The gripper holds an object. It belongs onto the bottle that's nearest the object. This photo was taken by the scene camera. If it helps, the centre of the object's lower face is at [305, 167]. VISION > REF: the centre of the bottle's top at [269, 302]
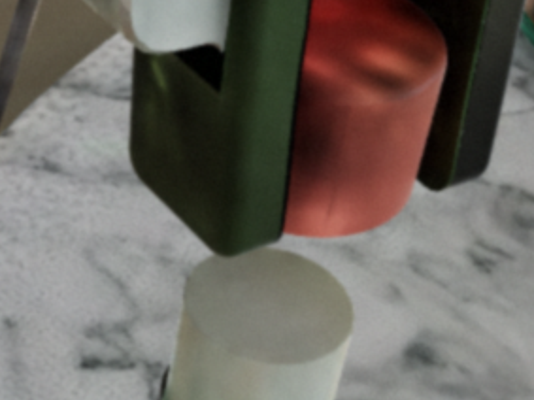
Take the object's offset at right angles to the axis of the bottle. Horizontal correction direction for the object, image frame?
left
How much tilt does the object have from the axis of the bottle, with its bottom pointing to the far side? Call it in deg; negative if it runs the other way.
1
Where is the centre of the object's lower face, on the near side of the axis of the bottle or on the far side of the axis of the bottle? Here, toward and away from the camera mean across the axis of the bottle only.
Far side
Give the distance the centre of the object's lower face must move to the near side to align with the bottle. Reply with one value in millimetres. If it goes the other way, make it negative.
1.6
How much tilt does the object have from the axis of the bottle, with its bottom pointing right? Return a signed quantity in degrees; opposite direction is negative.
2
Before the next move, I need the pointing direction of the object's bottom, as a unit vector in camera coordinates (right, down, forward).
[-0.08, 0.77, 0.64]
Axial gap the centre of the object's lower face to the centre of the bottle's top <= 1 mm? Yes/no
No
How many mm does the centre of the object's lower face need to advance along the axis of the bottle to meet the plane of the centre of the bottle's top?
20.0 mm
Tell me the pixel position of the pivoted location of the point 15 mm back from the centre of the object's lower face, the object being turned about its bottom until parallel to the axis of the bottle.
[329, 60]
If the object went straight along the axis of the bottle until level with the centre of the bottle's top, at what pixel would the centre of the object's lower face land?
[276, 295]
